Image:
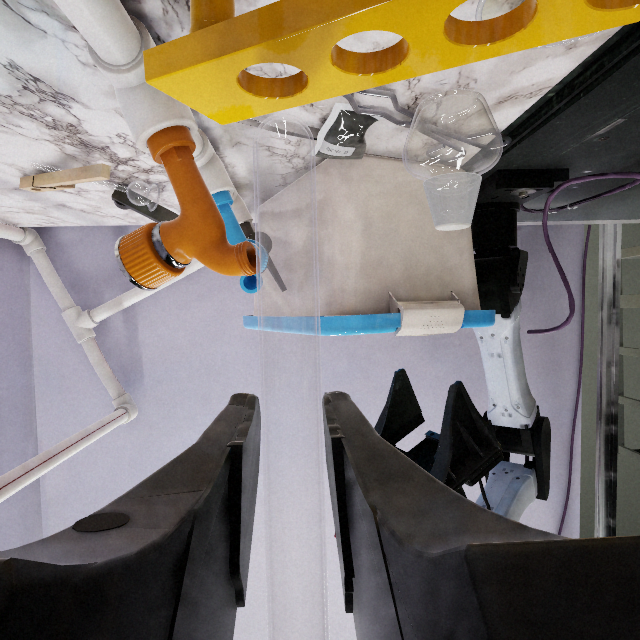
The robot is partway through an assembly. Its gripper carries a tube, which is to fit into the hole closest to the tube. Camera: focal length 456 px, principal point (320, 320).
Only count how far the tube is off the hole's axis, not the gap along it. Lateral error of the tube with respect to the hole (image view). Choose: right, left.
Right
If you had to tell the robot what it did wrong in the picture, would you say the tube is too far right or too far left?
I'd say it's too far right.
